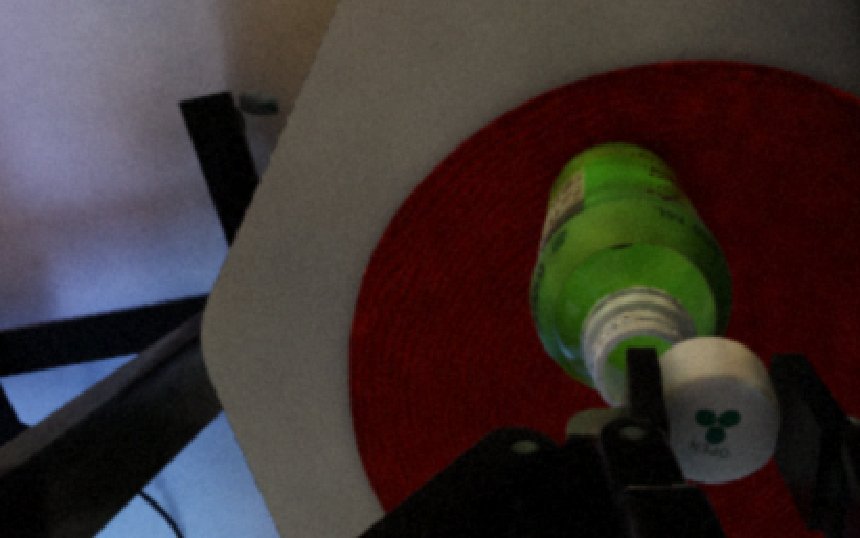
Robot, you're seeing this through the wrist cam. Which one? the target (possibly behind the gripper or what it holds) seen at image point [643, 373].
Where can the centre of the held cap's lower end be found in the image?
(705, 389)
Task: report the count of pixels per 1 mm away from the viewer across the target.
3.6
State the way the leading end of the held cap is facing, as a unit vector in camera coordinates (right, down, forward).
[0.06, -0.42, 0.91]
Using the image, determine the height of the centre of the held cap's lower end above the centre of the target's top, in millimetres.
8
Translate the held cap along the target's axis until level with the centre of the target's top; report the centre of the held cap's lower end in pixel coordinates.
(700, 374)
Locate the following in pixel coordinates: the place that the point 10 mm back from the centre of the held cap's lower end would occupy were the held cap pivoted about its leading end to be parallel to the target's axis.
(712, 408)
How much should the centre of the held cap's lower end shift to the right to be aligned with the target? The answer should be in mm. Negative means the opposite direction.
-14
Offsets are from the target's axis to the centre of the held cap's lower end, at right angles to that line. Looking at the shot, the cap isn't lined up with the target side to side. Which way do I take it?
Left
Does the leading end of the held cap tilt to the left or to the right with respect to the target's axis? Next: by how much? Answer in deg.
2° right
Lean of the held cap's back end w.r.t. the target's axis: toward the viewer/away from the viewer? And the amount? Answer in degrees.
6° away
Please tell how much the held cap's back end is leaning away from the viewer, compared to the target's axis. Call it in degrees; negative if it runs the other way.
6
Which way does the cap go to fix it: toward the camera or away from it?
Toward the camera, 4 mm.
